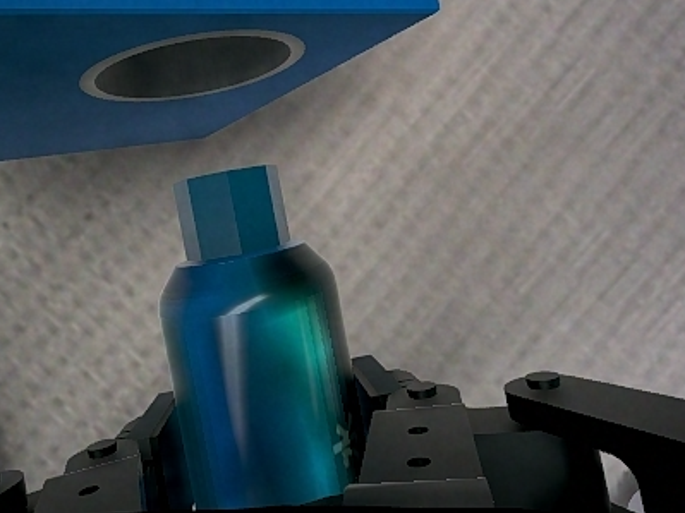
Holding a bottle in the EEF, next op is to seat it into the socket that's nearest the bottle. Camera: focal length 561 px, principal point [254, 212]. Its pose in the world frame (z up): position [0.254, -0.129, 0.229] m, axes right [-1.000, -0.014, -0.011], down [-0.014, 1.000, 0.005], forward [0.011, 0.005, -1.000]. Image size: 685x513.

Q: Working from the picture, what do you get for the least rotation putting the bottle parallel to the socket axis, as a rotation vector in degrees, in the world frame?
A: [1, 0, 0]

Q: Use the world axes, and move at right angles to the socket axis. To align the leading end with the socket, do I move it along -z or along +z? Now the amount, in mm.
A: 0.0 mm

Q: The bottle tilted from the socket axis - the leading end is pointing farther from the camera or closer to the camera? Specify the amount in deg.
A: Closer, 0.5°

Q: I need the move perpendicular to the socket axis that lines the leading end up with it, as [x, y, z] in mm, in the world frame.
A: [2.4, 0.5, 0.0]

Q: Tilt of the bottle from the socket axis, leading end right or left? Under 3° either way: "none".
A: none

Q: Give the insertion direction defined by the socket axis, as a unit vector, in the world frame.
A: [0.20, -0.98, 0.00]

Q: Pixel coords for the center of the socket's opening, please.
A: [194, 71]

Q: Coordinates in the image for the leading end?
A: [224, 174]

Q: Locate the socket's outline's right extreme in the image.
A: [290, 54]

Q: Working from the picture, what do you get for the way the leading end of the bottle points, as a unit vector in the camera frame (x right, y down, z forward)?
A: [-0.18, -0.98, -0.01]

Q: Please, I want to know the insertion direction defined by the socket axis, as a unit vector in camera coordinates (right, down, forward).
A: [-0.18, -0.98, 0.00]

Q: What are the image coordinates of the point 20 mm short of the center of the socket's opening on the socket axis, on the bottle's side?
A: [211, 160]

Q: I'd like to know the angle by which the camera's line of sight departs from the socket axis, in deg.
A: 75.2°

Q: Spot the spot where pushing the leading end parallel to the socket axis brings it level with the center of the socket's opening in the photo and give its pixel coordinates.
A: [205, 69]

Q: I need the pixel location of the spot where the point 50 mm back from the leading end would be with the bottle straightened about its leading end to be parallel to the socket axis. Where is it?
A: [266, 395]
